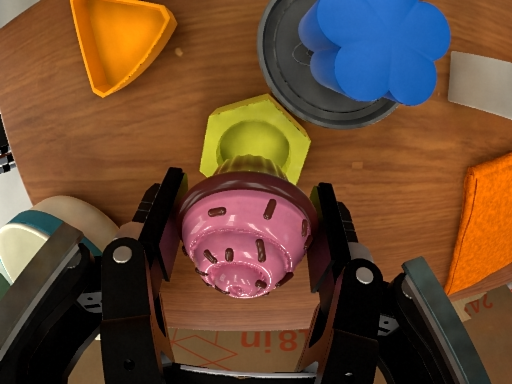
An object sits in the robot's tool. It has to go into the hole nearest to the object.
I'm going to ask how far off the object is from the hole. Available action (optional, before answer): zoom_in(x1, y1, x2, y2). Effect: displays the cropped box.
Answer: zoom_in(90, 84, 390, 384)
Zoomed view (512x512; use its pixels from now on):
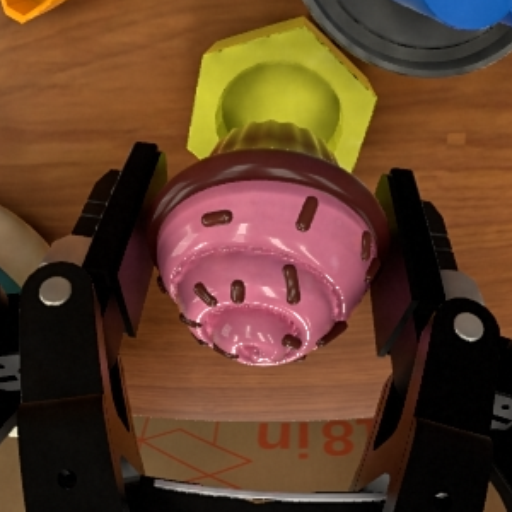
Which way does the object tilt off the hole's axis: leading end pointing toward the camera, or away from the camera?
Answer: Toward
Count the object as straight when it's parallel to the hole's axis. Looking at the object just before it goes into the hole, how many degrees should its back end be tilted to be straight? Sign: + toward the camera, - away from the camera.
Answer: +13°
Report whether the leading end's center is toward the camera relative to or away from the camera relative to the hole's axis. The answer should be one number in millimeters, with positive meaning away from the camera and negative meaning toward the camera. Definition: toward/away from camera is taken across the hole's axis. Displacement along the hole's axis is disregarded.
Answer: 2.2
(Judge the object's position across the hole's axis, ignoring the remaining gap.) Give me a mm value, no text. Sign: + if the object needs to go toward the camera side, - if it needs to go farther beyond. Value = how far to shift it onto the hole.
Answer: 2.2
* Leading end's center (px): [272, 172]
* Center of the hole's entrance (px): [278, 123]
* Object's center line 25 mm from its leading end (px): [267, 247]
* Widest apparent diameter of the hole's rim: 128 px
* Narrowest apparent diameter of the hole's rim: 119 px
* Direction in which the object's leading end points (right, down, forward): [0.03, -0.66, 0.75]
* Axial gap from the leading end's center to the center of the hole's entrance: 29.8 mm
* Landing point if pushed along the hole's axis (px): [278, 130]
